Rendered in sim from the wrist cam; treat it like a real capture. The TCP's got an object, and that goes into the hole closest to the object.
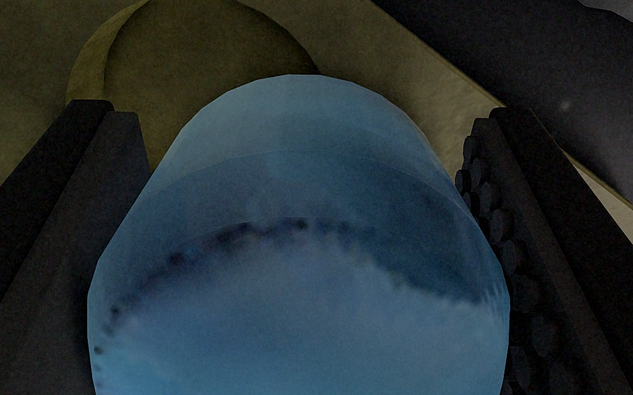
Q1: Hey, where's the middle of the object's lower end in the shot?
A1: (302, 218)
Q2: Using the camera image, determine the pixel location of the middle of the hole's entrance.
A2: (202, 134)
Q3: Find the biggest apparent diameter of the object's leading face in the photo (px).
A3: 290 px
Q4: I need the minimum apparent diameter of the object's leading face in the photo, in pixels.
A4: 256 px
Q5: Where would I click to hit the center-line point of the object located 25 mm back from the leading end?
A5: (300, 350)
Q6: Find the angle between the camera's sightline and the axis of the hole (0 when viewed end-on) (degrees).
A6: 22.1 deg
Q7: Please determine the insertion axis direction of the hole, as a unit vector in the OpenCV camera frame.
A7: [-0.03, -0.44, 0.90]
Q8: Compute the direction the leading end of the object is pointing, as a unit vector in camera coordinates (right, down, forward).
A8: [-0.02, -0.44, 0.90]
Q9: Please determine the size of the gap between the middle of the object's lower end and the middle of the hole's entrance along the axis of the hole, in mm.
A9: 15.0 mm
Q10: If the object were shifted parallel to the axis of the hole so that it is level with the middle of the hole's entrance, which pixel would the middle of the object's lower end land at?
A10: (302, 173)
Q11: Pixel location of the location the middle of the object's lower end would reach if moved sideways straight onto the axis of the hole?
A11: (182, 173)
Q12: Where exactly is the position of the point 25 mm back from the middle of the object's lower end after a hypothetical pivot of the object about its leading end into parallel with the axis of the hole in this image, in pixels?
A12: (303, 351)
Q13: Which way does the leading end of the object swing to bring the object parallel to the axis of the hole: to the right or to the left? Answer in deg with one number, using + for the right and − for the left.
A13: -0.6
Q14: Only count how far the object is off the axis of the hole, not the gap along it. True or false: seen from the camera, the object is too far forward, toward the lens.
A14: False
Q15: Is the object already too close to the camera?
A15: No
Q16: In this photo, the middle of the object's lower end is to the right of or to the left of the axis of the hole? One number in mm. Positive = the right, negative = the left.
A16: 16.4
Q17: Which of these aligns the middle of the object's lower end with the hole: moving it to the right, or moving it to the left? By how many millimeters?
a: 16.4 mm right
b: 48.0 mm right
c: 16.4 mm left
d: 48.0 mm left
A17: c
